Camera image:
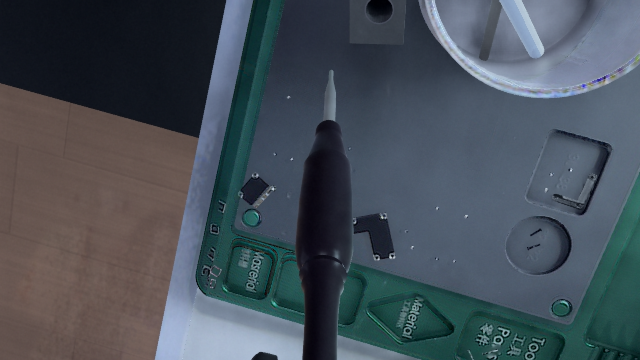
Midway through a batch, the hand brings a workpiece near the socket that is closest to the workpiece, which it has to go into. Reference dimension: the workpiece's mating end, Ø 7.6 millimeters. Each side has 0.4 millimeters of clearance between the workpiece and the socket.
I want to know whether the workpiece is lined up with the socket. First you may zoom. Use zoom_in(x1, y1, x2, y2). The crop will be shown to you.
zoom_in(270, 0, 450, 180)
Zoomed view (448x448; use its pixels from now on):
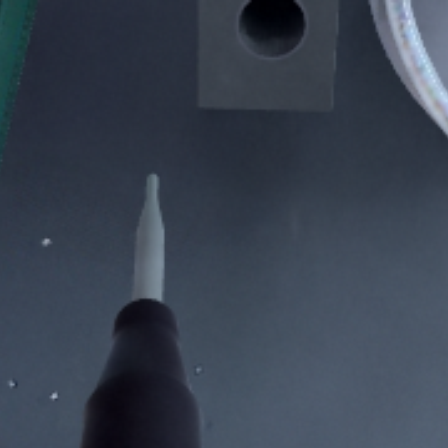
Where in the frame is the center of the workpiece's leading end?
[152, 174]
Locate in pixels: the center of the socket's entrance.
[271, 25]
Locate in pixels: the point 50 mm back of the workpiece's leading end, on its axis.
[143, 406]
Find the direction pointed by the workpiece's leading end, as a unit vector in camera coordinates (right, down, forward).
[0.03, -0.62, 0.78]
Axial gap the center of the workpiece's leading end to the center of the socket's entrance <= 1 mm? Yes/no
No
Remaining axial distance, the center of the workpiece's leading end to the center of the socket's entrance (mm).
11.0 mm
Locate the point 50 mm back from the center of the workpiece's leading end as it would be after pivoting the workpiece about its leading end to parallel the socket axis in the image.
[102, 395]
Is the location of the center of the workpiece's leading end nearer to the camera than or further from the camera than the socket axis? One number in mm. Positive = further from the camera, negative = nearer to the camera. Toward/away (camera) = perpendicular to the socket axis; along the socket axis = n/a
+17.9
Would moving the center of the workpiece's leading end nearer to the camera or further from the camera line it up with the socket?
Nearer
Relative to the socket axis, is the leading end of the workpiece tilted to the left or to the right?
Left
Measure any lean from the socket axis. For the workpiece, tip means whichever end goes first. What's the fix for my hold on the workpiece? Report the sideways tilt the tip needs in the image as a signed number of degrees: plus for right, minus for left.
5°
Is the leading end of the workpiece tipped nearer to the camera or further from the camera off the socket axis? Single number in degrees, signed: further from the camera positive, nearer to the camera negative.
-1
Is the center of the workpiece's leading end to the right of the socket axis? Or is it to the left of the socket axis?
Left
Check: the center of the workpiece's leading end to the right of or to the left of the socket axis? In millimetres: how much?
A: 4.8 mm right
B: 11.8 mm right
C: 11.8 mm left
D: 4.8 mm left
C
